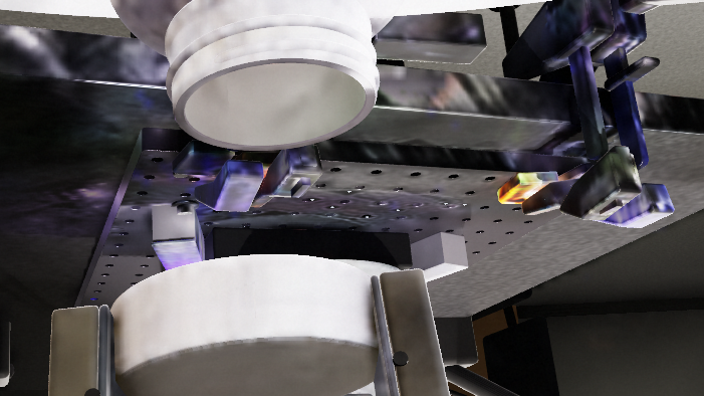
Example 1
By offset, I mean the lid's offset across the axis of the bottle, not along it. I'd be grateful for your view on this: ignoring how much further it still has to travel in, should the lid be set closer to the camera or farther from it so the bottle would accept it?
farther
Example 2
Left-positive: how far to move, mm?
-7.5 mm
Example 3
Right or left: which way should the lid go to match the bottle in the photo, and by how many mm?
Right, 7.5 mm
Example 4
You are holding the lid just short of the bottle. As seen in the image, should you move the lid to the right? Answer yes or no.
Yes
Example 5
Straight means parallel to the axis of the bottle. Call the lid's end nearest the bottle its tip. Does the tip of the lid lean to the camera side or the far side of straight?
It leans to the far side, by 6°.
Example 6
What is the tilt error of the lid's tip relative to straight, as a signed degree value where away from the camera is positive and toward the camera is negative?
+6°
